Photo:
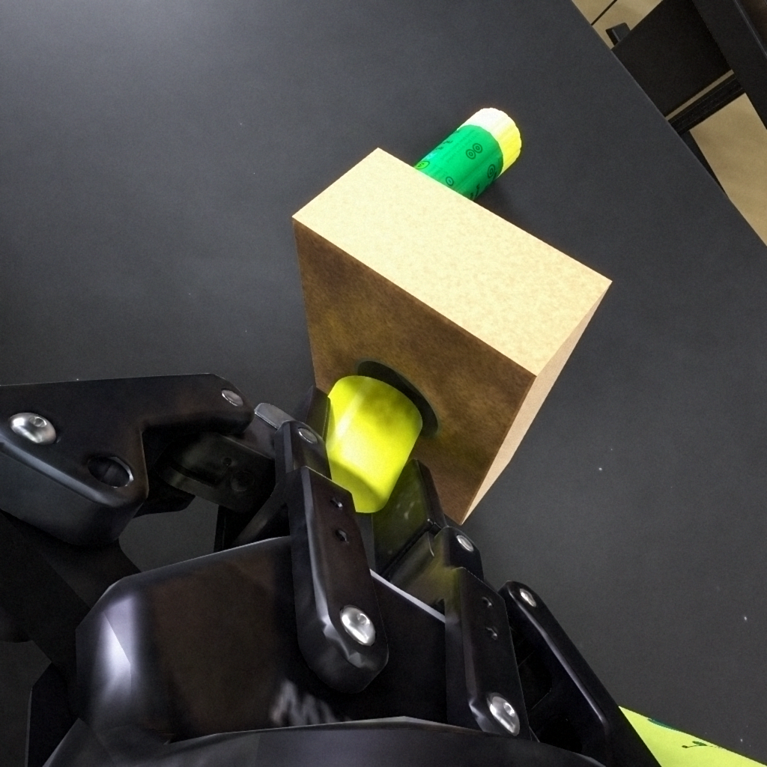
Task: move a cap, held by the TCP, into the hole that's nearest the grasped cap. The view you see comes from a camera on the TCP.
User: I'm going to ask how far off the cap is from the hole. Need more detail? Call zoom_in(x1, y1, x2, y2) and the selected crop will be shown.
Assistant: zoom_in(290, 330, 500, 540)
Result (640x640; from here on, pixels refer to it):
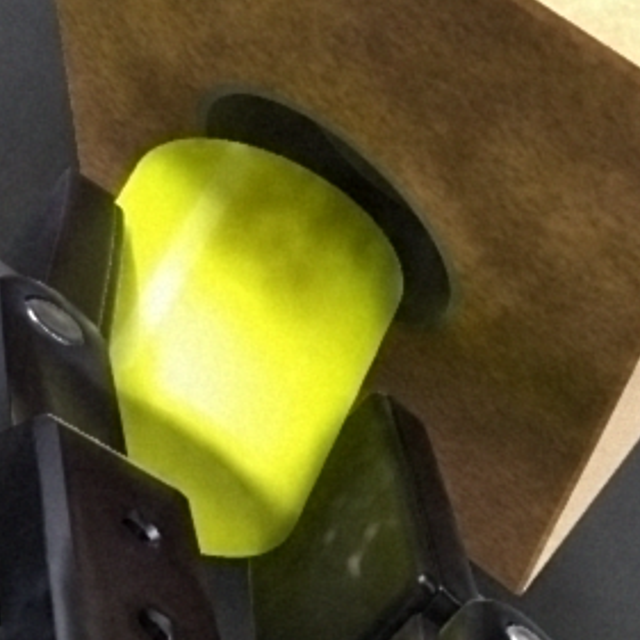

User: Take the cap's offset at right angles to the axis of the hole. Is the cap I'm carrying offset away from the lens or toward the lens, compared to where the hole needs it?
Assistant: It's offset away from the lens.

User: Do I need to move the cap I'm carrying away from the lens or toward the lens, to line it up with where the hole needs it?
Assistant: I need to move it toward the lens.

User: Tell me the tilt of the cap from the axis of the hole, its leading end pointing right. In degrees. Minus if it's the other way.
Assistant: -13

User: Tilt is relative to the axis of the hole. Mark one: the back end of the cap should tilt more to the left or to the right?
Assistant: left
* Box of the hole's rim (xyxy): [205, 93, 449, 323]
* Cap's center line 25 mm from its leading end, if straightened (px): [105, 412]
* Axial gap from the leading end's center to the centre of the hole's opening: 4 mm
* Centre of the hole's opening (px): [324, 212]
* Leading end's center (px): [266, 238]

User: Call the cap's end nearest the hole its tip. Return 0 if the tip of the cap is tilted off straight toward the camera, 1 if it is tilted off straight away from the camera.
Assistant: 1
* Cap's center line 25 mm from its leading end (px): [162, 436]
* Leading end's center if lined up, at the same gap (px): [297, 241]
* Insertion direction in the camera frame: [0.63, -0.67, 0.40]
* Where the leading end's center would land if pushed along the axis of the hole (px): [292, 209]
